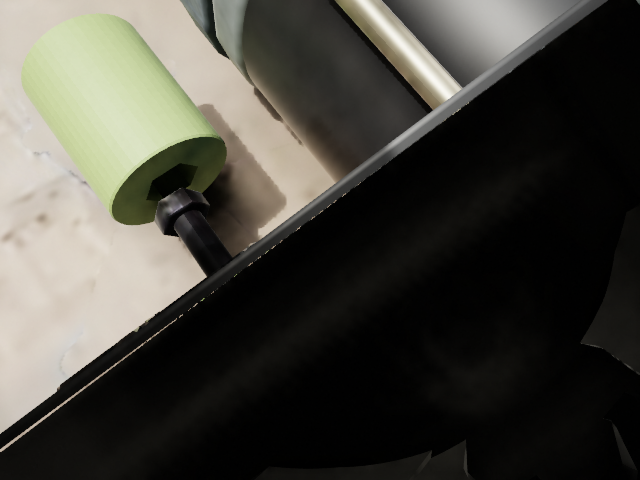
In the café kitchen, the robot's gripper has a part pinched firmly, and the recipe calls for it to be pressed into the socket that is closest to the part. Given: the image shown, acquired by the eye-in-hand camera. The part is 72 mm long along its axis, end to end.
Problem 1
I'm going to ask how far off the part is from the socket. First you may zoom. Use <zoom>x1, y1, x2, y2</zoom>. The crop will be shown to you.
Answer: <zoom>100, 120, 250, 270</zoom>
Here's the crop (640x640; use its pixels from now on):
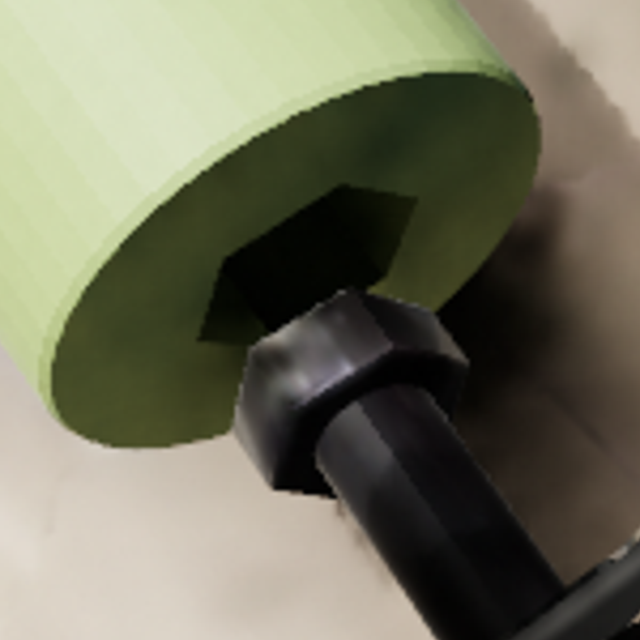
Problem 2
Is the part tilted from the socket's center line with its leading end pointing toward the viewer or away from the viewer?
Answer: Away
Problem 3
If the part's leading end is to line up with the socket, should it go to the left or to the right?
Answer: Right
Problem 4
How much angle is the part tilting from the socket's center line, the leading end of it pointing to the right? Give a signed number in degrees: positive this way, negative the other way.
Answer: 1
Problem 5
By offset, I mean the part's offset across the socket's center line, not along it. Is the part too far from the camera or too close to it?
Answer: Too far from the camera, by 3.6 mm.
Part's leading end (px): (328, 364)
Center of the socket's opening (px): (308, 269)
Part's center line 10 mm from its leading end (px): (414, 487)
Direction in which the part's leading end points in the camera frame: [-0.58, -0.72, 0.38]
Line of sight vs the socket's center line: 64 degrees
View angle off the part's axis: 56 degrees
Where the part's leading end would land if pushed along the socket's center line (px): (291, 314)
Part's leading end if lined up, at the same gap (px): (346, 319)
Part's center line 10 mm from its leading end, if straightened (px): (425, 496)
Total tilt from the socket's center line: 10 degrees
